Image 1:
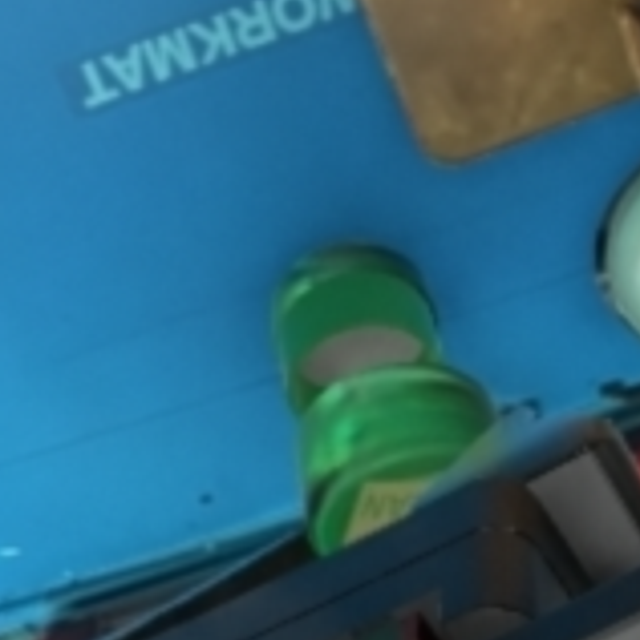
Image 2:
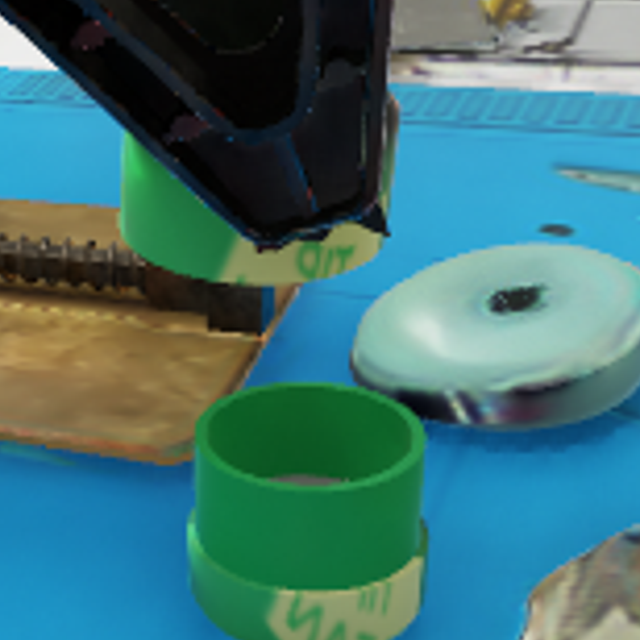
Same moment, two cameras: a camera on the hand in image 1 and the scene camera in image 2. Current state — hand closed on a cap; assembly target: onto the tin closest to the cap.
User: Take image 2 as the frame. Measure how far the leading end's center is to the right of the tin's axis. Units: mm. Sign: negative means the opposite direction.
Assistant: -6.7
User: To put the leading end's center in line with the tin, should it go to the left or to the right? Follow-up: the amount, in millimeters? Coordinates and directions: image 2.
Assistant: 6.7 mm right
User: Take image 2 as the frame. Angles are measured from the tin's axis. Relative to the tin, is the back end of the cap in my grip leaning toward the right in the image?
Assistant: Yes
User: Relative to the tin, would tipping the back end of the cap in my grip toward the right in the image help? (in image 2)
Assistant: No
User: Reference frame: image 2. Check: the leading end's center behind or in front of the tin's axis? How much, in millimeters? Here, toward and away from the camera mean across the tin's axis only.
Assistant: 6.0 mm behind
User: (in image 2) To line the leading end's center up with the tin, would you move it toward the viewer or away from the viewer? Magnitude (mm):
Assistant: 6.0 mm toward
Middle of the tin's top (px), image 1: [366, 385]
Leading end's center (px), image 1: [397, 439]
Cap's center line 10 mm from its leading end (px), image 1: [408, 488]
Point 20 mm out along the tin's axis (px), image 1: [383, 465]
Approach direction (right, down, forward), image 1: [-0.07, -0.47, 0.88]
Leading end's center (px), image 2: [250, 226]
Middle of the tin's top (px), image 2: [307, 433]
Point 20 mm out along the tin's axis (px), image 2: [310, 281]
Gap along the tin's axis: 24.3 mm
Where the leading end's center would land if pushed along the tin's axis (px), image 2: [250, 407]
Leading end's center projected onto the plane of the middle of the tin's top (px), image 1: [375, 340]
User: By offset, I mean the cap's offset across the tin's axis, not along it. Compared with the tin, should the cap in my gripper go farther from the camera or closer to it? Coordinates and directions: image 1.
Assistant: It should go farther from the camera.
